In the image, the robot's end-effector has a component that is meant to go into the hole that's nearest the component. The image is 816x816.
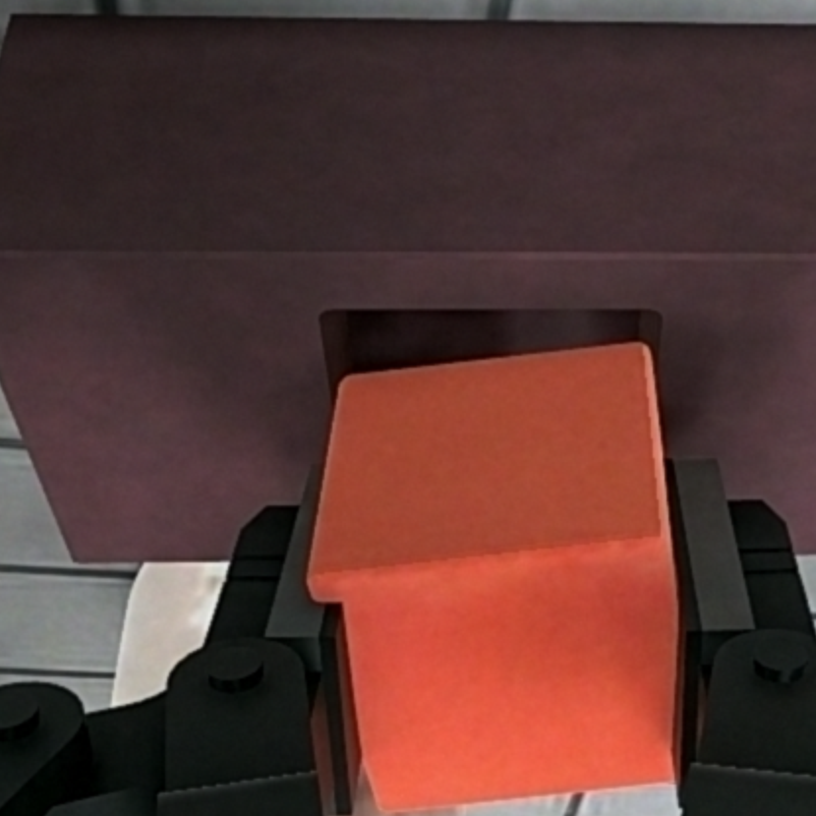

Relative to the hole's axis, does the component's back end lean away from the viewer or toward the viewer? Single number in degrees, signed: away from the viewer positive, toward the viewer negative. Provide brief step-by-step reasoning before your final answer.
Leading end at (516, 477)
30 mm back along its center line: (513, 654)
If it were straight, that would be at (518, 700)
The difference has a component of 37.2 px toward the viewer
At about 4.62 px/mm, that's 37.2 / 4.62 = 8.1 mm
Its back end leans asin(8.1 / 30) = 16° that way, so its leading end points away from the viewer
Final answer: -16
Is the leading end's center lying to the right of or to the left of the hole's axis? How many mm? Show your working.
Leading end at (516, 477), hole at (494, 417)
Gap along the axis ≈ 9.6 mm
Pushed straight in, it lands at (515, 414)
Its miss has a component of 21.7 px to the right
Scale that way ≈ 8.16 px/mm
Offset = 21.7 / 8.16 = 2.7 mm
Final answer: 2.7 mm right
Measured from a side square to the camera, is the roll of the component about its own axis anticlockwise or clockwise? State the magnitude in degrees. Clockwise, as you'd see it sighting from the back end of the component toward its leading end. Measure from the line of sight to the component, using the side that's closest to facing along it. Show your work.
Across its leading end, its midline runs from (370, 493) to (663, 460)
Square to the camera, that would run from (367, 475) to (663, 479)
So it's rolled about 9° anticlockwise
Final answer: 9° anticlockwise
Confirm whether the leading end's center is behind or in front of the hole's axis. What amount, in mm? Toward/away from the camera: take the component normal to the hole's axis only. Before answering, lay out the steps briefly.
Leading end at (516, 477), hole at (494, 417)
Gap along the axis ≈ 9.6 mm
Pushed straight in, it lands at (515, 414)
Its miss has a component of 3.2 px toward the viewer
Scale that way ≈ 5.08 px/mm
Offset = 3.2 / 5.08 = 0.6 mm
Final answer: 0.6 mm in front
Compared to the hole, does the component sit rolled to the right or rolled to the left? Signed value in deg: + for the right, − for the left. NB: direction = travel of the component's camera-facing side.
-9
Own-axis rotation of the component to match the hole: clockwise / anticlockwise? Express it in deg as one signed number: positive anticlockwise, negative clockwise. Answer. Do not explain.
-9
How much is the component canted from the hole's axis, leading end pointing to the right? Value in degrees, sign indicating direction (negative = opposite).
1
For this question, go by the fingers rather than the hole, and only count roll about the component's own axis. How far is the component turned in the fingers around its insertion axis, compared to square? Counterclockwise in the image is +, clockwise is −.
7°
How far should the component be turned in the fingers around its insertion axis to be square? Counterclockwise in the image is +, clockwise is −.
-7°
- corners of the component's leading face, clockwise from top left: (337, 371), (648, 336), (676, 571), (399, 602)
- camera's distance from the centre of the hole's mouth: 19.6 cm
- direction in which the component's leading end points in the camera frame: [-0.05, -0.62, 0.78]
